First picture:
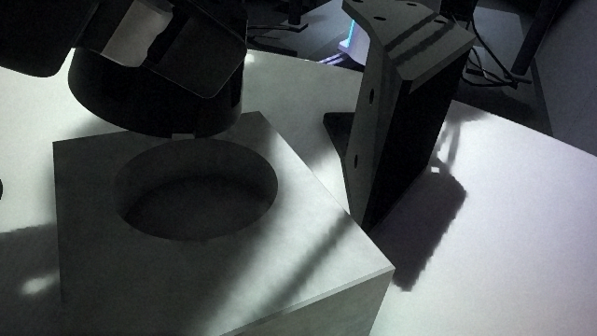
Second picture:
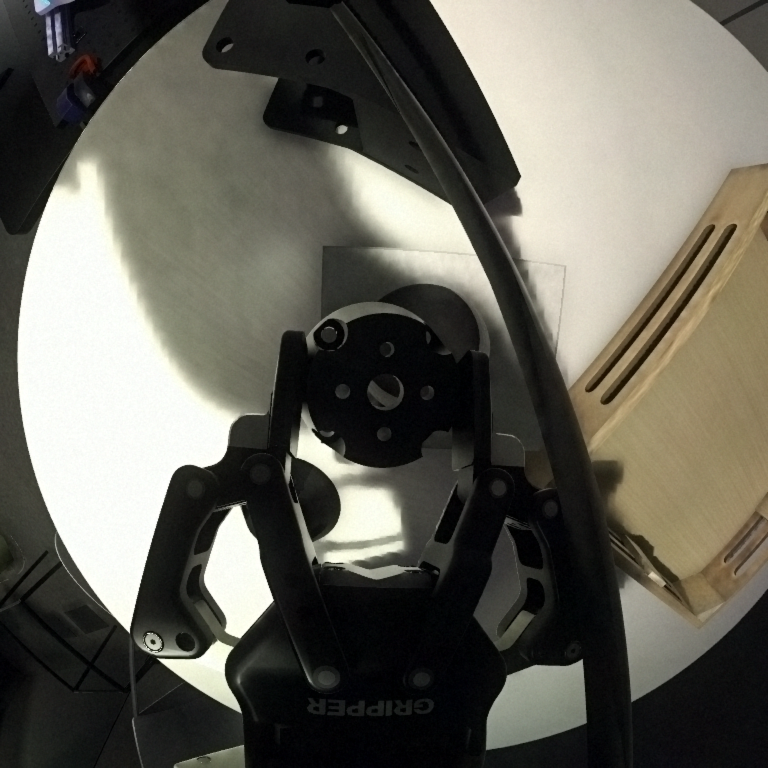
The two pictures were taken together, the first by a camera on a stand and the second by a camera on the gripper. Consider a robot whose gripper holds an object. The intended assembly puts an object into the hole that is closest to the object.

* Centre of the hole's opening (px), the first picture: [198, 181]
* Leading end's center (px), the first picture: [162, 89]
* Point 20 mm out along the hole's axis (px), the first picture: [195, 138]
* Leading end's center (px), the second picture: [373, 381]
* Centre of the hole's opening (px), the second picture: [423, 352]
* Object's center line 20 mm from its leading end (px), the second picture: [379, 386]
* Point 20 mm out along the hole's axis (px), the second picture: [427, 362]
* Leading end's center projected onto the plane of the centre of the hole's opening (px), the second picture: [375, 362]
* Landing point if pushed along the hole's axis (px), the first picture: [169, 154]

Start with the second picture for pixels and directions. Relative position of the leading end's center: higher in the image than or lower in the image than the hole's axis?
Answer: Lower

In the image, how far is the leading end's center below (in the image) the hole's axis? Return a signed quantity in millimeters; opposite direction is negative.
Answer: 5

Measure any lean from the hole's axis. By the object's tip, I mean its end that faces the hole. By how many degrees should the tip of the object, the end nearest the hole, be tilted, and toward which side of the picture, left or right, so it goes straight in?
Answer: 8° to the right

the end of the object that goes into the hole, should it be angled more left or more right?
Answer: right

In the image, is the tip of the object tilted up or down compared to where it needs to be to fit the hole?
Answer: down

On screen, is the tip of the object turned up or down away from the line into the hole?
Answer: down

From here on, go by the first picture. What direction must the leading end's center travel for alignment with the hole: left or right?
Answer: Right

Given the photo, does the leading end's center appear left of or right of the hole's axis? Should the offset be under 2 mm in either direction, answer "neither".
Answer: Left
